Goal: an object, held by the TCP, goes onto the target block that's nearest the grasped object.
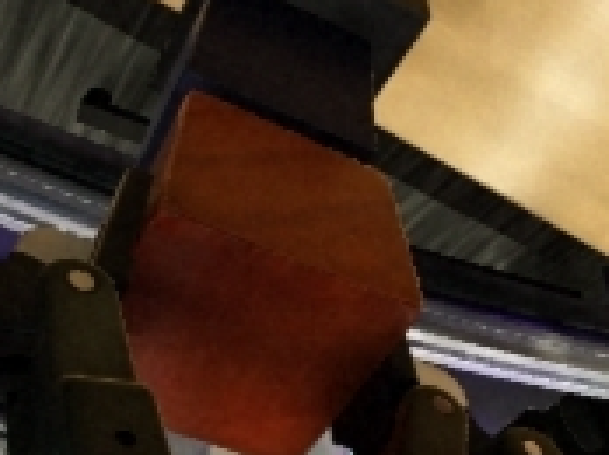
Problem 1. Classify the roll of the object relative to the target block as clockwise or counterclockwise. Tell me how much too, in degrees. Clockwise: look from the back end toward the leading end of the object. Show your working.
Across its leading end, its midline runs from (147, 174) to (336, 252)
Matched to the target block, that would run from (147, 174) to (336, 252)
So it's rolled about 0°
Answer: 0°
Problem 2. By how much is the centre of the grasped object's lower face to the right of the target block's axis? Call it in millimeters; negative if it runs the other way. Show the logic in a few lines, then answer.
Leading end at (244, 215), target block at (239, 180)
Gap along the axis ≈ 10.6 mm
Pushed straight on, it lands at (249, 185)
Its miss has a component of 10.9 px right
Scale that way ≈ 4.02 px/mm
Offset = 10.9 / 4.02 = 2.7 mm
Answer: 2.7
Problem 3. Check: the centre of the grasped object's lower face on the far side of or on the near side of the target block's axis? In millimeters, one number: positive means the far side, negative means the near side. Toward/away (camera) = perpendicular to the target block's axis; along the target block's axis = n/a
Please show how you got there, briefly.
Leading end at (244, 215), target block at (239, 180)
Gap along the axis ≈ 10.6 mm
Pushed straight on, it lands at (249, 185)
Its miss has a component of 2.3 px to the far side
Scale that way ≈ 2.89 px/mm
Offset = 2.3 / 2.89 = 0.8 mm
Answer: 0.8
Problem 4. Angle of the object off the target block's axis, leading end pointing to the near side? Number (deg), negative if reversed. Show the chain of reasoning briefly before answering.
Leading end at (244, 215)
30 mm back along its center line: (240, 294)
If it were straight, that would be at (226, 316)
The difference has a component of 20.9 px to the near side
At about 2.83 px/mm, that's 20.9 / 2.83 = 7.4 mm
Its back end leans asin(7.4 / 30) = 14° that way, so its leading end points to the far side
Answer: -14
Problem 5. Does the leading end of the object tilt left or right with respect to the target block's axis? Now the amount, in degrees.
Left, 4°
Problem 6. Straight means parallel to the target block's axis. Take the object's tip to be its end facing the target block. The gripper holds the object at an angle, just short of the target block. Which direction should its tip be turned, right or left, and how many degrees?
Right, 4 degrees
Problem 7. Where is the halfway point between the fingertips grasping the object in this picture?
(242, 250)
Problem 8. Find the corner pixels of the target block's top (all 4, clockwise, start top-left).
(184, 68), (376, 153), (284, 268), (119, 202)
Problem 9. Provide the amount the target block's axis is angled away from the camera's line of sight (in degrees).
44°
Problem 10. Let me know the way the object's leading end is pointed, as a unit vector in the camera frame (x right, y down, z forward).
[-0.01, -0.34, 0.94]
